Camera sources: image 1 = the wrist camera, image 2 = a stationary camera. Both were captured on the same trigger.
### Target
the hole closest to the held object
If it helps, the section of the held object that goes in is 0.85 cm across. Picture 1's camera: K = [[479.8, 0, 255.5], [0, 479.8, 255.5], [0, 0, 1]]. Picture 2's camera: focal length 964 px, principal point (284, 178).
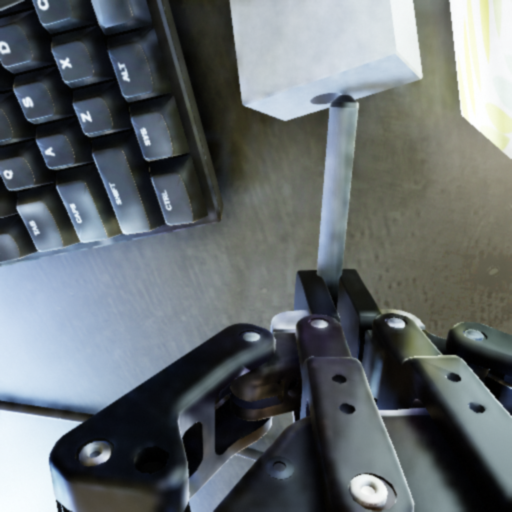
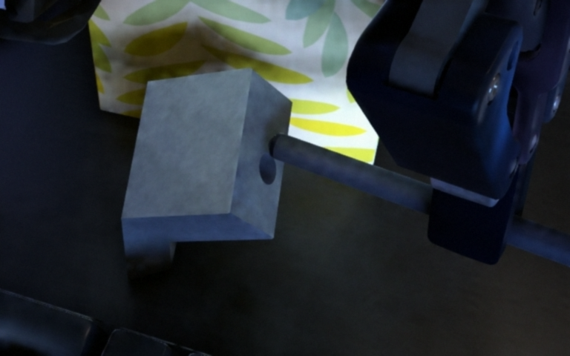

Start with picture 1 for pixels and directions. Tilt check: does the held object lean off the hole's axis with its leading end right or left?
right

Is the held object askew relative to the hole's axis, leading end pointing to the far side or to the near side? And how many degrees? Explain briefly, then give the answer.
If it were straight, the held object would be seen about 72° from end-on
It's seen about 91° from end-on
Its rear end leans 91 - 72 = 19° to the far side, so its leading end points to the near side
Final answer: 19° to the near side

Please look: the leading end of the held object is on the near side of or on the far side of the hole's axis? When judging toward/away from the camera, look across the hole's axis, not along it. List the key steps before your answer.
Picture 1: leading end at (345, 94), hole at (326, 98)
Picture 2: leading end at (270, 142), hole at (267, 168)
Let g be the gap along the axis, d the offset away from picture 1's camera, and s the offset to the right in picture 1
s ≈ 5.7 mm
In picture 1 it looks -0.4 mm out along the axis: 0.95 g + 0.31 d - 0.01 s = -0.4
In picture 2 it looks -8.0 mm across the axis (down is positive): 0.7 d - 0.72 s = -8.0
Solving: g = 1.5 mm, d = -5.6 mm
Final answer: near side

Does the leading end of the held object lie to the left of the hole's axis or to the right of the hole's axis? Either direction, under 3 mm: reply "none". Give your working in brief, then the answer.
Leading end at (345, 94), hole at (326, 98)
Gap along the axis ≈ 1.4 mm
Pushed straight in, it lands at (344, 89)
Its miss has a component of 19.2 px right
Scale that way ≈ 3.36 px/mm
Offset = 19.2 / 3.36 = 5.7 mm
Final answer: right
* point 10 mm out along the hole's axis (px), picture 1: (330, 130)
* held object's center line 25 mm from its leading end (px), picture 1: (337, 177)
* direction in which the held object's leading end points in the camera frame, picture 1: [0.03, -0.94, -0.34]
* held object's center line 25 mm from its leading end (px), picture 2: (340, 168)
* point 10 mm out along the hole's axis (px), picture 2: (295, 166)
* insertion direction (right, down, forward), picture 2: [-0.86, 0.06, 0.51]
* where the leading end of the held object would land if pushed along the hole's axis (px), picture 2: (266, 143)

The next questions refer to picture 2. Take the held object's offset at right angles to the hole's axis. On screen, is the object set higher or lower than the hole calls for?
higher

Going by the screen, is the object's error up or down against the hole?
The error is up on the screen.
